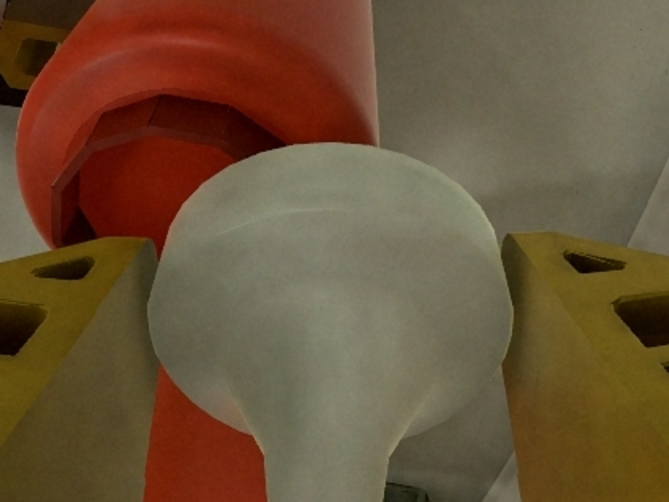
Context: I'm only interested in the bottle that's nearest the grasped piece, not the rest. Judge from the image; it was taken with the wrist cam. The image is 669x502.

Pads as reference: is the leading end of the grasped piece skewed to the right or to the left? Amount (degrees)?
2° right

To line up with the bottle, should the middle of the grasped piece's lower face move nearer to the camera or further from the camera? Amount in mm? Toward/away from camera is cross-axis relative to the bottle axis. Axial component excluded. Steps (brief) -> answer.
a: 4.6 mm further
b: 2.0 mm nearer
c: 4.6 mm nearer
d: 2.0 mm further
Leading end at [331, 275], bottle at [174, 240]
Gap along the axis ≈ 7.4 mm
Pushed straight on, it lands at [332, 238]
Its miss has a component of 27.5 px nearer to the camera
Scale that way ≈ 5.98 px/mm
Offset = 27.5 / 5.98 = 4.6 mm
Answer: a

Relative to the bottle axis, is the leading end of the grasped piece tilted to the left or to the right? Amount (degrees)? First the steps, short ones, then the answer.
Leading end at [331, 275]
30 mm back along its center line: [325, 474]
If it were straight, that would be at [324, 470]
The difference has a component of 2.0 px to the right
At about 10.79 px/mm, that's 2.0 / 10.79 = 0.2 mm
Its back end leans asin(0.2 / 30) = 0° that way
Answer: 0°
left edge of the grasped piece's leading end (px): [164, 248]
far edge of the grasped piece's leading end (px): [305, 381]
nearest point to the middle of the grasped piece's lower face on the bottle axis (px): [164, 275]
